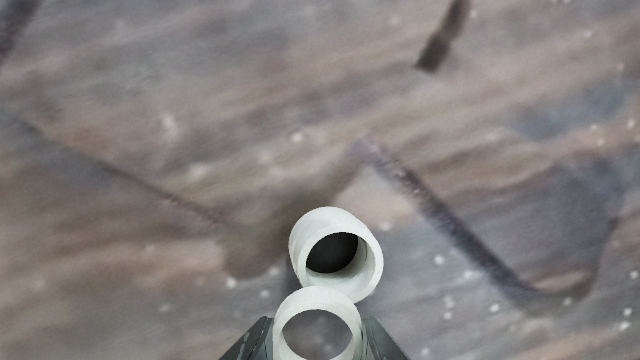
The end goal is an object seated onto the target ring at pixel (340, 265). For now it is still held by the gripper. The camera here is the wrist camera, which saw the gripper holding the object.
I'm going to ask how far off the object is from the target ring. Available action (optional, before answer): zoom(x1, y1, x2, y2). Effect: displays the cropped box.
zoom(210, 100, 470, 360)
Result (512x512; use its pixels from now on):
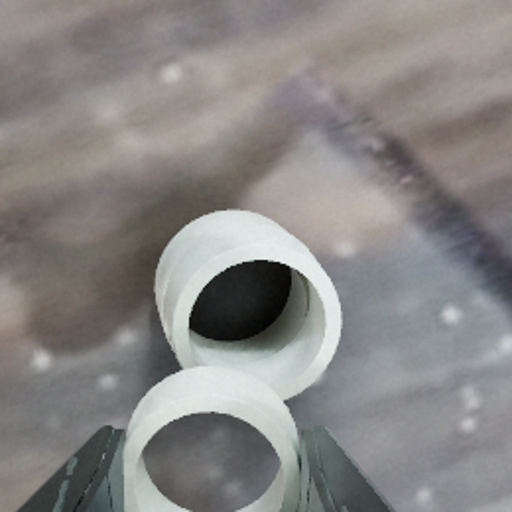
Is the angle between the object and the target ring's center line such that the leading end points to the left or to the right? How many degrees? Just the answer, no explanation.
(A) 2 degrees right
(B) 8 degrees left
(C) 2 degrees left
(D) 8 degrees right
D
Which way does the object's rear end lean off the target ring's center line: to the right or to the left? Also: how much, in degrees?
left, 8 degrees
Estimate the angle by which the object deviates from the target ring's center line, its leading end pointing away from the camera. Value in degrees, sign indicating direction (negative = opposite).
7
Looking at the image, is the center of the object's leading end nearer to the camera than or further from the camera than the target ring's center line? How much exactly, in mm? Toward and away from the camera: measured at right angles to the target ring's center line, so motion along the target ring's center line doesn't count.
further, 11.4 mm
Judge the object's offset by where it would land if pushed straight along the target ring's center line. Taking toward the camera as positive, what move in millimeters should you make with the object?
11.4 mm
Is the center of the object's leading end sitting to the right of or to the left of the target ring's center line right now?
left
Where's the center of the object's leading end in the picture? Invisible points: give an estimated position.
(212, 448)
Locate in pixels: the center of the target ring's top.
(257, 326)
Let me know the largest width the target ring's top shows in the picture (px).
173 px
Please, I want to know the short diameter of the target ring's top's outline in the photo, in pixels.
160 px
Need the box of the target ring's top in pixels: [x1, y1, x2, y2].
[171, 243, 342, 407]
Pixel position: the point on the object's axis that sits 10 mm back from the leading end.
(209, 482)
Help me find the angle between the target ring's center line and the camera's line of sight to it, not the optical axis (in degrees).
23 degrees
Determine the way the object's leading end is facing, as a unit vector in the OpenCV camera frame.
[0.03, -0.16, 0.99]
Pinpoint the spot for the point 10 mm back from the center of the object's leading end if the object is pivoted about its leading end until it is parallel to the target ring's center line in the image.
(223, 487)
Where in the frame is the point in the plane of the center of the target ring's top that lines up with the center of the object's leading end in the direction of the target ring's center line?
(208, 437)
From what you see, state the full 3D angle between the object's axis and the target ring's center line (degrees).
10 degrees
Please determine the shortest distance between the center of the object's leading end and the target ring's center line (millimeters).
15.4 mm
